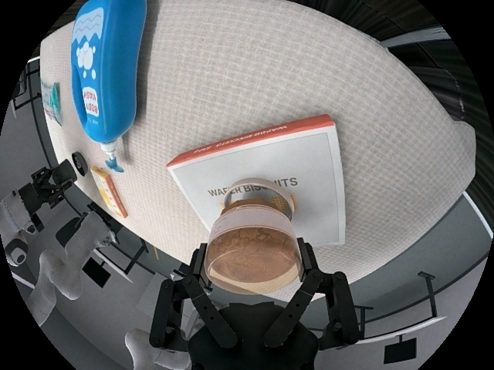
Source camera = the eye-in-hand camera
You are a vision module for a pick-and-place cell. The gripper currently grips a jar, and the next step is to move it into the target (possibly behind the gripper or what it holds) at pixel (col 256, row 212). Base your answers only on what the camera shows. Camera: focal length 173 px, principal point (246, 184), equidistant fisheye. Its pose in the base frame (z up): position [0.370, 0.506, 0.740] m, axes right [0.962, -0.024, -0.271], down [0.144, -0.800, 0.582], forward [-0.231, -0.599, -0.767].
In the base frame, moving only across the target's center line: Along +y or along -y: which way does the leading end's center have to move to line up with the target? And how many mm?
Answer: 3.9 mm +y
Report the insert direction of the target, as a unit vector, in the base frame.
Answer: [0.00, 0.00, -1.00]
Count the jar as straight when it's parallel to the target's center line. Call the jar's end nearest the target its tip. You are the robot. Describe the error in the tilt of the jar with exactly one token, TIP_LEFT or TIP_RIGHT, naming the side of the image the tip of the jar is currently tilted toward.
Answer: TIP_LEFT
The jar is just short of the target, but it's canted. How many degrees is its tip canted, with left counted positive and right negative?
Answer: +13.3°
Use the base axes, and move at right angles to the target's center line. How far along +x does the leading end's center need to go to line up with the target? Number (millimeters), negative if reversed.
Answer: 0.5
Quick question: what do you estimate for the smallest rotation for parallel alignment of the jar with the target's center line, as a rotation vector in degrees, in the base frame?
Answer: [8, -15, 0]
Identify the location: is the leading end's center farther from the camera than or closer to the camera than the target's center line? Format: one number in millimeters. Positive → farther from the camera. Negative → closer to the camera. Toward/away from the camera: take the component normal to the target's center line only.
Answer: 4.0
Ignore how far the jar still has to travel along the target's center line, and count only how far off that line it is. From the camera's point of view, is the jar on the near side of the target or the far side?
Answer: The far side.
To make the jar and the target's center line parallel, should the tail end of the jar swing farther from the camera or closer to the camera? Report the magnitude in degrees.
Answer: 11.2° farther
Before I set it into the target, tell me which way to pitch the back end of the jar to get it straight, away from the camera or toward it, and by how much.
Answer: Away from the camera by 11.2°
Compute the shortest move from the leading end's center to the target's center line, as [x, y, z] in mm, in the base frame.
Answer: [0.5, 3.9, 0.0]
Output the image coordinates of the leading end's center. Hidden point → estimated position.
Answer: (252, 227)
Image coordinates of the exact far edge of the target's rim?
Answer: (250, 231)
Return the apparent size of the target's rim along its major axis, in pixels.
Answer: 68
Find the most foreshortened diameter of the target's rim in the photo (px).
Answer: 46
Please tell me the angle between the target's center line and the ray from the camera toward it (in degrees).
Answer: 47.3
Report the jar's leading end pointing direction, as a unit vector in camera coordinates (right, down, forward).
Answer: [0.01, -0.48, 0.88]
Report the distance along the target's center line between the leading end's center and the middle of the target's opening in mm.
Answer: 18.6 mm
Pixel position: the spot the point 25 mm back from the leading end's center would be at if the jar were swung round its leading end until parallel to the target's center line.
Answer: (245, 245)
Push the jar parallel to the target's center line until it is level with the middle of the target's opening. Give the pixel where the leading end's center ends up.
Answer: (256, 215)
